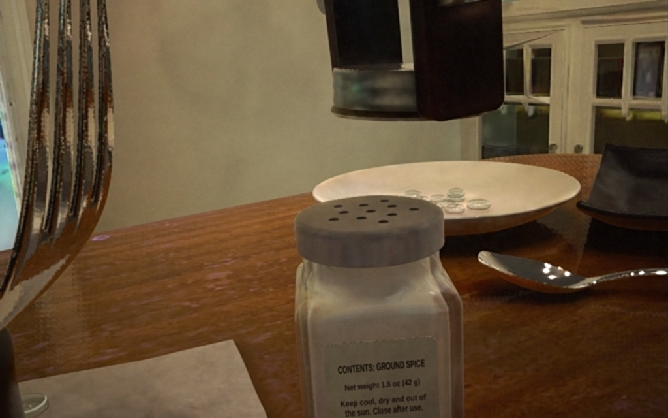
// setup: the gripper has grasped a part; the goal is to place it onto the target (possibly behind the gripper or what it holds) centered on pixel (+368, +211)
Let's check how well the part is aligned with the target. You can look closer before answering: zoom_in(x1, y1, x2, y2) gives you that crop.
zoom_in(230, 10, 610, 390)
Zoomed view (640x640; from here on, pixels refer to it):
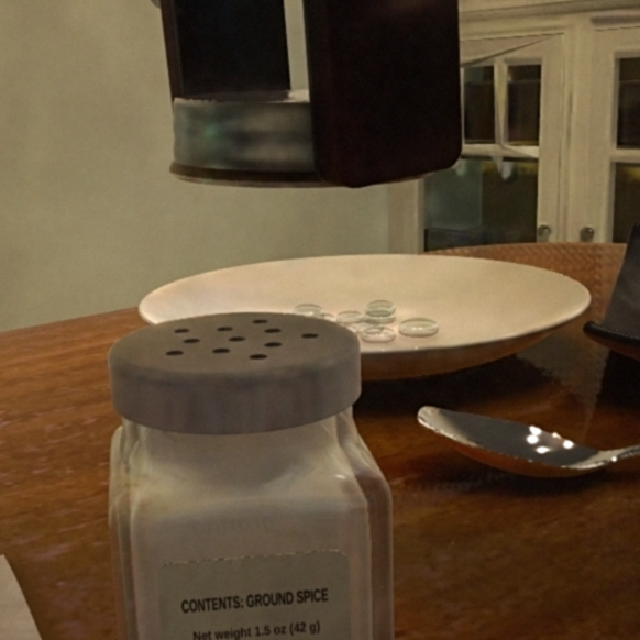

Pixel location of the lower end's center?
[301, 171]

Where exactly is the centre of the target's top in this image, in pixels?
[232, 339]

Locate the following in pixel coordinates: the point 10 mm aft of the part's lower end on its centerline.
[301, 110]

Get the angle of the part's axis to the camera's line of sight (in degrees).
84

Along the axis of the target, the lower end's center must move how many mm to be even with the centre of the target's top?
25 mm

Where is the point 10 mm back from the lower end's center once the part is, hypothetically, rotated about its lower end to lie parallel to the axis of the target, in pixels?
[298, 110]

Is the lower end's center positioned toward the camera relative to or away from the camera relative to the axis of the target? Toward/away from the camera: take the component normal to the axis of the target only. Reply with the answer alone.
away

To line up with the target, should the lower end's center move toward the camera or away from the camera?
toward

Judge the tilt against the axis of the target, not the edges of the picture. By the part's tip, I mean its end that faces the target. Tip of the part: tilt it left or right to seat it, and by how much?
Right by 2°

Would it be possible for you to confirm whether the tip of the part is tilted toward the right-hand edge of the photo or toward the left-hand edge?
It is tilted toward the left-hand edge.
